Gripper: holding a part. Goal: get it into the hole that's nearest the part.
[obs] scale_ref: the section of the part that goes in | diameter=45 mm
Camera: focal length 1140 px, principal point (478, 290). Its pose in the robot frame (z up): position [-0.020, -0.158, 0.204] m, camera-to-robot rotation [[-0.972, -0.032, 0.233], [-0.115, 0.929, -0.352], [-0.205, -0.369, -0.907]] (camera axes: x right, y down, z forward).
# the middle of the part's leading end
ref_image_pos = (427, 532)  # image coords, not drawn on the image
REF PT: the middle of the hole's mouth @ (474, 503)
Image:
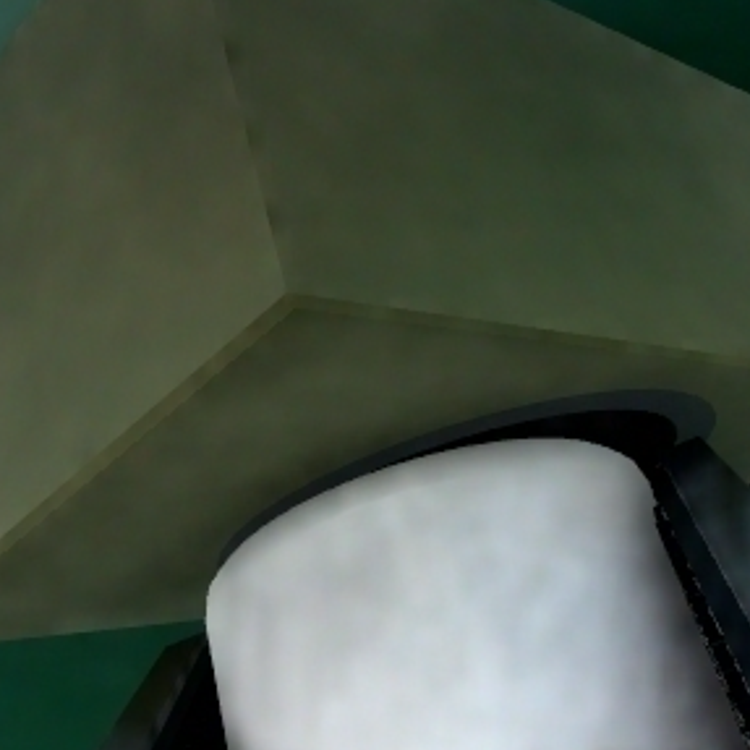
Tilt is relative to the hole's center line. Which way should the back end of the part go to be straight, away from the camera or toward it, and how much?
Away from the camera, 5 degrees.
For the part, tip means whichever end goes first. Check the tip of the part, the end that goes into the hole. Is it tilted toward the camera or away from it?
Away from it
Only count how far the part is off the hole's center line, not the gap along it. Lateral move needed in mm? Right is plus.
5.5 mm
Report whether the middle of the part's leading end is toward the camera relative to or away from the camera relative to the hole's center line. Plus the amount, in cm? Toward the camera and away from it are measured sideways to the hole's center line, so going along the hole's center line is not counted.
0.89 cm toward
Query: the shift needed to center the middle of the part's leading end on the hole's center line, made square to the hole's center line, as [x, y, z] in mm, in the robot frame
[-3.7, -1.6, -9.7]
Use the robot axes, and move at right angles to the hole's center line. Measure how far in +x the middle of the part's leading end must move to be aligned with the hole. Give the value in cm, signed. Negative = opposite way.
-0.37
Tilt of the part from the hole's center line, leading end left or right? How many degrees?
0°
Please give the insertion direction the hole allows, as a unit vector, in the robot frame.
[0.41, -0.91, 0.00]
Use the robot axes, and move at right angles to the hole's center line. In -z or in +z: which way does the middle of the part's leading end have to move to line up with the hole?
-z
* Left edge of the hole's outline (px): (265, 569)
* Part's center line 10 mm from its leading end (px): (454, 628)
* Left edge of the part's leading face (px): (215, 598)
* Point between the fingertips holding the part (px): (469, 640)
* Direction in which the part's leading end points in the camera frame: [-0.28, -0.83, 0.49]
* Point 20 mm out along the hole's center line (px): (531, 688)
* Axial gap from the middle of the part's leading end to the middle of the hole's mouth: 0.37 cm
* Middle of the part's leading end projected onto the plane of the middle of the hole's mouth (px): (417, 497)
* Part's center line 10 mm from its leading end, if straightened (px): (455, 630)
